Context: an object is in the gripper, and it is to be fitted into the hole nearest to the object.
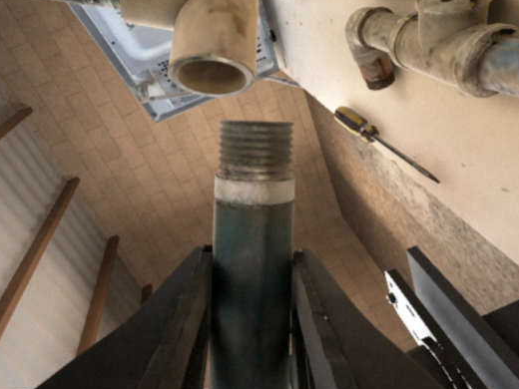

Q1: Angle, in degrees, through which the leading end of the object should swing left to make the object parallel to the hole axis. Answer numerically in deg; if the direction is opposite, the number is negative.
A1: -2
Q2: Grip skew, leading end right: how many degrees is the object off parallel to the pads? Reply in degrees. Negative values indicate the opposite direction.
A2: 0
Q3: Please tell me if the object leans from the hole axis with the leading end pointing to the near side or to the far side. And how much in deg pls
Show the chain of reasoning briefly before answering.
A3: If it were straight, the object would be seen about 68° from end-on
It's seen about 89° from end-on
Its rear end leans 89 - 68 = 21° to the far side, so its leading end points to the near side
=> 21 degrees to the near side
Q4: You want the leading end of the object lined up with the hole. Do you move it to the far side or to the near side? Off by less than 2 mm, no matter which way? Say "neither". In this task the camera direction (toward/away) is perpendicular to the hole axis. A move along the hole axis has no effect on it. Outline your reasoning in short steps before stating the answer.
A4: Leading end at [256, 121], hole at [211, 78]
Gap along the axis ≈ 17.7 mm
Pushed straight in, it lands at [258, 63]
Its miss has a component of 18.5 px to the near side
Scale that way ≈ 1.67 px/mm
Offset = 18.5 / 1.67 = 11.1 mm
=> Far side
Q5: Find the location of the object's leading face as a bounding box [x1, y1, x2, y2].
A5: [218, 120, 294, 122]
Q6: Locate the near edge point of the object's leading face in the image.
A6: [260, 120]
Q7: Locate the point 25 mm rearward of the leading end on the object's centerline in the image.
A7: [253, 215]
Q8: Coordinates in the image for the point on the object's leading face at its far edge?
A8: [253, 121]
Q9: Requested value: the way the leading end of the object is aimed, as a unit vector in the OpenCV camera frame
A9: [0.03, -1.00, 0.01]
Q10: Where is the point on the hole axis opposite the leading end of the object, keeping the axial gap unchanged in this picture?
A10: [206, 131]
